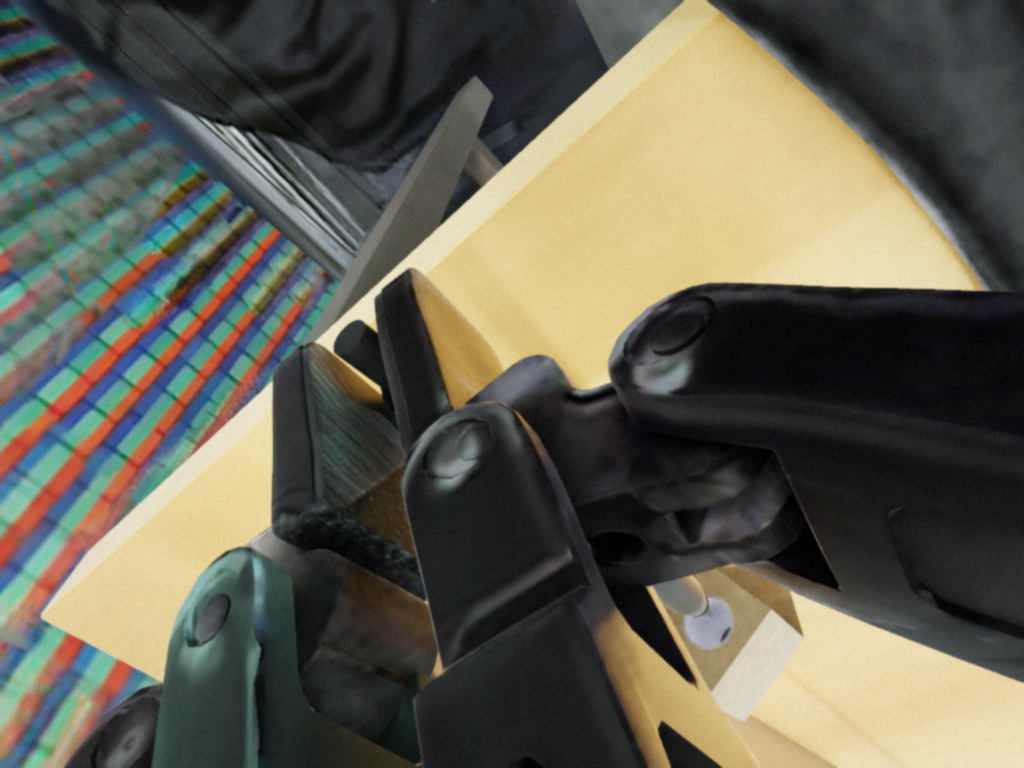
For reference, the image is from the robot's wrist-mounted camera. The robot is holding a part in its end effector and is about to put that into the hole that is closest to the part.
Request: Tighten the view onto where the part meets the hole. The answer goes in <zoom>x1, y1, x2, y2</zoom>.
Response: <zoom>680, 530, 830, 680</zoom>
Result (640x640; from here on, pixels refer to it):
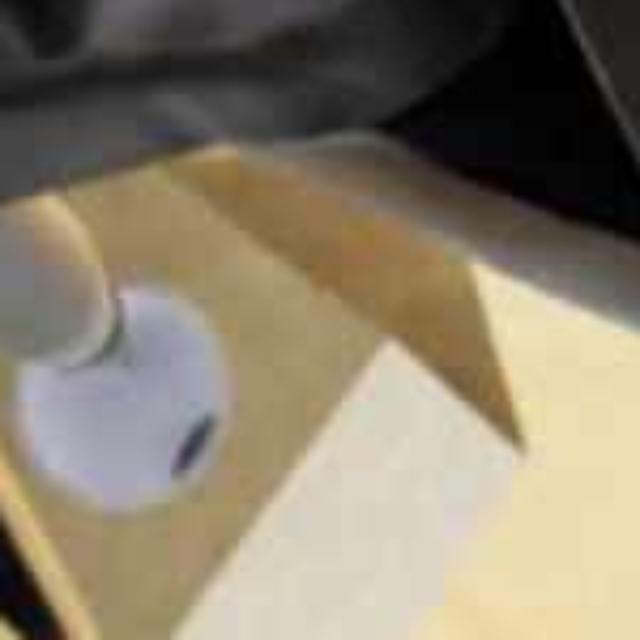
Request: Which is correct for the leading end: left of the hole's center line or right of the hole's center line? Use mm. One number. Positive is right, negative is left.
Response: 4
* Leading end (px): [125, 359]
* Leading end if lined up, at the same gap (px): [62, 353]
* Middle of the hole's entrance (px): [117, 391]
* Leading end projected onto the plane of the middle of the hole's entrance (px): [178, 398]
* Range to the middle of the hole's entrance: 21.7 cm
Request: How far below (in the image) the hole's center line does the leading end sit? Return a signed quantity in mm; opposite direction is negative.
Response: 1
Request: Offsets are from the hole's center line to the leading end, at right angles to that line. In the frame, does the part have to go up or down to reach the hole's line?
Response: It has to go up in the frame.
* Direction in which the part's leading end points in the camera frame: [0.56, 0.50, 0.66]
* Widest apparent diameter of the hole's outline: 209 px
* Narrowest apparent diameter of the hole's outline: 197 px
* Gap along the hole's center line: 10 mm
